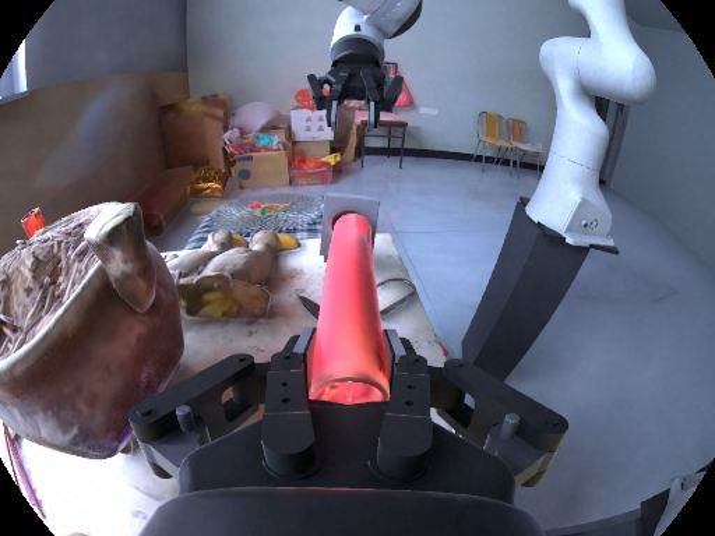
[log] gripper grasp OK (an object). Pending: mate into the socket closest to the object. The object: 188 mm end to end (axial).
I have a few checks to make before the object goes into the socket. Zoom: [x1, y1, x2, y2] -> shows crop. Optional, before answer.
[290, 190, 440, 340]
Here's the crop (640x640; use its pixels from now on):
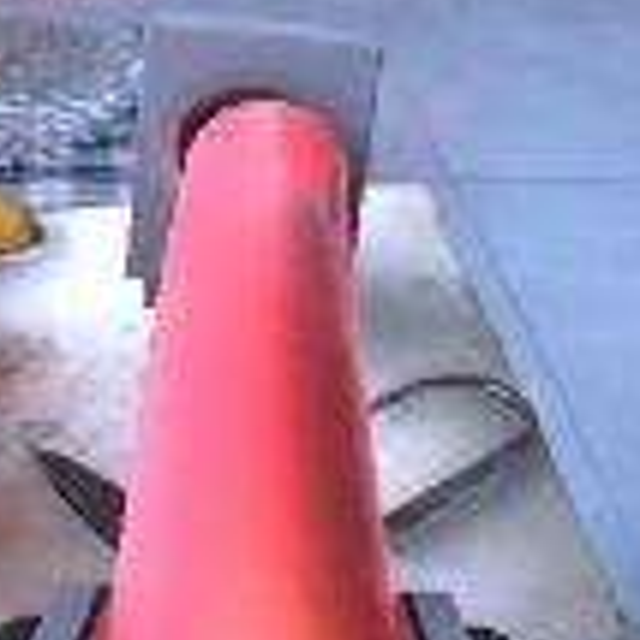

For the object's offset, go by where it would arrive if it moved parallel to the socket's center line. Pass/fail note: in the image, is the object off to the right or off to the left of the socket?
Off to the right

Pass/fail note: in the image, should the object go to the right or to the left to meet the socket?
To the left

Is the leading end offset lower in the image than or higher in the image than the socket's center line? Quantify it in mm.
0 mm

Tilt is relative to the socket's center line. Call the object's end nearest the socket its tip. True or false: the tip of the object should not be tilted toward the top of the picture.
True

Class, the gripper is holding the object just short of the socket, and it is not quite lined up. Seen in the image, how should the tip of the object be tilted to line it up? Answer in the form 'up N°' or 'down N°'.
down 11°
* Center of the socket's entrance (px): (250, 165)
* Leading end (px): (265, 172)
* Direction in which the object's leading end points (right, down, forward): [-0.01, -0.51, 0.86]
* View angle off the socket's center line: 12 degrees

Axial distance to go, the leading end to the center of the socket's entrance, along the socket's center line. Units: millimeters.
Can't tell exactly when looking along the axis: about 0 to 24 mm. A side view would settle it.
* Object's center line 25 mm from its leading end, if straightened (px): (265, 196)
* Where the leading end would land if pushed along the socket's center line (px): (266, 164)
